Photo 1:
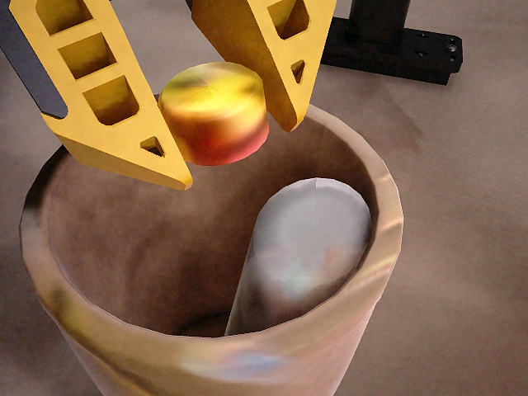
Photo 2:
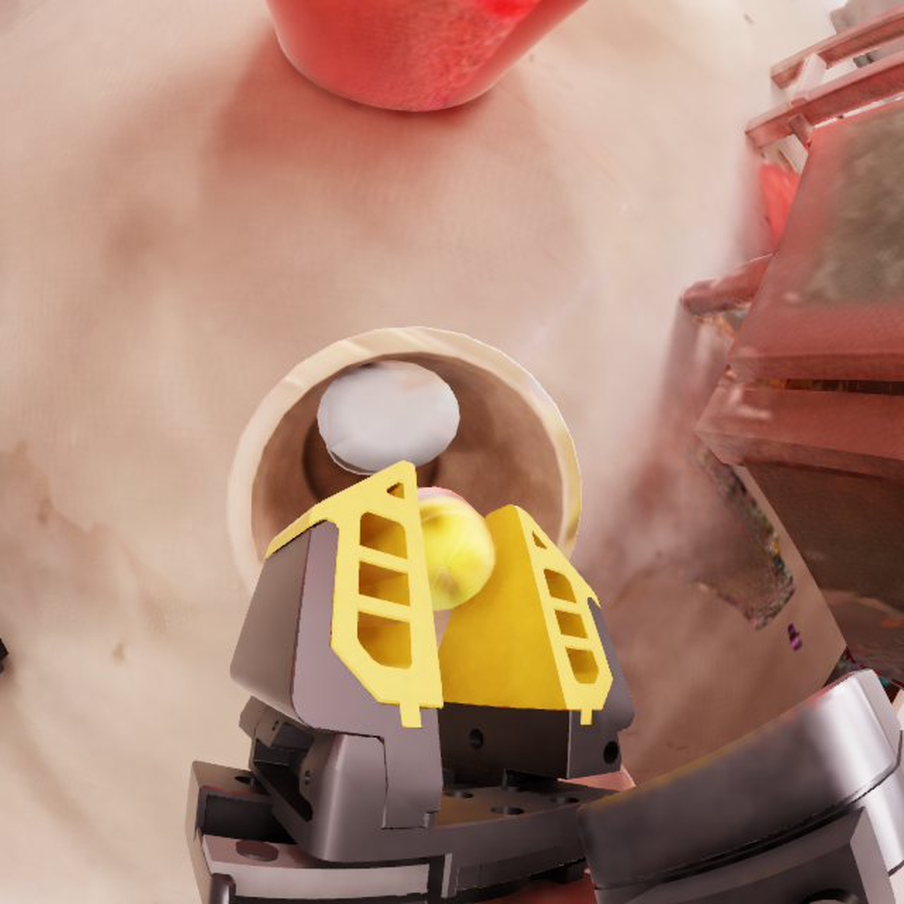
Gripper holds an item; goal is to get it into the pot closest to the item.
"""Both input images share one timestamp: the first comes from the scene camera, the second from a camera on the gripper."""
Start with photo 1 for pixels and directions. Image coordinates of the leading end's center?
[220, 133]
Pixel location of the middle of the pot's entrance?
[216, 187]
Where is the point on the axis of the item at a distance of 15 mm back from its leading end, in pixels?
[210, 91]
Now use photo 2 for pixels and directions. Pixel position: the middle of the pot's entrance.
[417, 520]
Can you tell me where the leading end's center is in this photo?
[426, 537]
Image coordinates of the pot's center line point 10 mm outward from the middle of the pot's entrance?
[423, 528]
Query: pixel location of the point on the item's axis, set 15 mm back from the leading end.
[442, 561]
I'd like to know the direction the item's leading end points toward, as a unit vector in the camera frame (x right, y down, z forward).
[-0.32, -0.25, 0.91]
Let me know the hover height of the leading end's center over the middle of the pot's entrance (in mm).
23.3 mm
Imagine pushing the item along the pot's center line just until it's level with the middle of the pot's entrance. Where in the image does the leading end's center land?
[411, 517]
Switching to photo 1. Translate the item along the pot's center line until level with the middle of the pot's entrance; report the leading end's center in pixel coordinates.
[222, 186]
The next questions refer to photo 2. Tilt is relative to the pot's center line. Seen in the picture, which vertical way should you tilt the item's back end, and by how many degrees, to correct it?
Up, 8°
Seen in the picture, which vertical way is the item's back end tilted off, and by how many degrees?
Down, 8°
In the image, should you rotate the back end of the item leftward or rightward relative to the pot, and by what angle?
Leftward, 4°
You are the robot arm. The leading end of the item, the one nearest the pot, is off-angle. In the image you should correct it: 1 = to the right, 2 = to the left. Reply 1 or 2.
1
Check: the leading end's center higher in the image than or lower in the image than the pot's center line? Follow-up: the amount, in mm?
Higher, 1.2 mm
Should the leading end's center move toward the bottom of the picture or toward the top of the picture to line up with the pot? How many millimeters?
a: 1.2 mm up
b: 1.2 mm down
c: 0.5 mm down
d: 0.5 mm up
b
